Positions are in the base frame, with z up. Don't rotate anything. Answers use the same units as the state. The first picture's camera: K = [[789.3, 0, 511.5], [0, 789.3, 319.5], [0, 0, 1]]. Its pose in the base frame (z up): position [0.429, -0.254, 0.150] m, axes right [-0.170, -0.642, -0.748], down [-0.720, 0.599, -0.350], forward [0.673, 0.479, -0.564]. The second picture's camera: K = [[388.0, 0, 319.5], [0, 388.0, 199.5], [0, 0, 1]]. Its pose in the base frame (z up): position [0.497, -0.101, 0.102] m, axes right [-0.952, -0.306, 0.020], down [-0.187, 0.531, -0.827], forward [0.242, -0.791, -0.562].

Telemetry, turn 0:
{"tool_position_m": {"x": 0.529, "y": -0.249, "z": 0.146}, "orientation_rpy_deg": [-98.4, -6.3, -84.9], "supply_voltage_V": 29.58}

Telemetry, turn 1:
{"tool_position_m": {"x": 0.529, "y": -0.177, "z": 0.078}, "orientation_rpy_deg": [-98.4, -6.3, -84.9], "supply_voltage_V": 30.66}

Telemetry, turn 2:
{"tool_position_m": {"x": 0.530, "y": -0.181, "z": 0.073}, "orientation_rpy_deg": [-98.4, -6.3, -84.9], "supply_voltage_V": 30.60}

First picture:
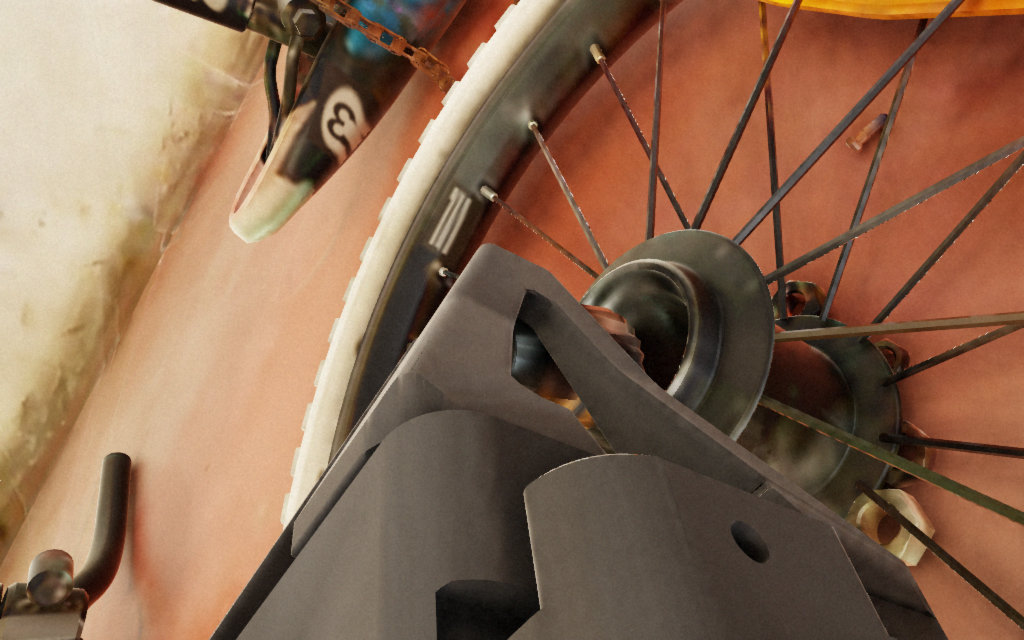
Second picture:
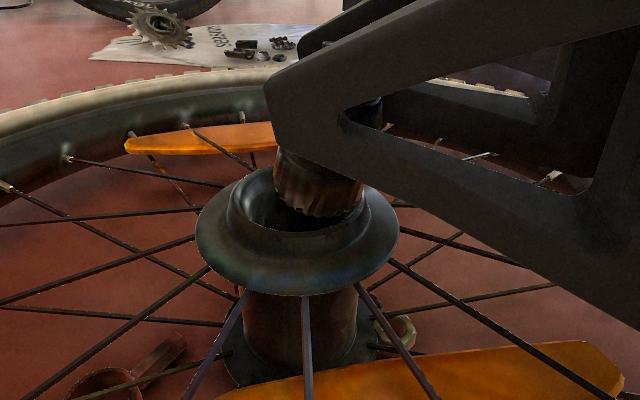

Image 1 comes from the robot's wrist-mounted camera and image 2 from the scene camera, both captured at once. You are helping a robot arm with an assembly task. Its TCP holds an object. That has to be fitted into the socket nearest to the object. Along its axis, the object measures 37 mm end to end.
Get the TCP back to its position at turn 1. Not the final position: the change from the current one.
{"x": -0.001, "y": 0.004, "z": 0.005}
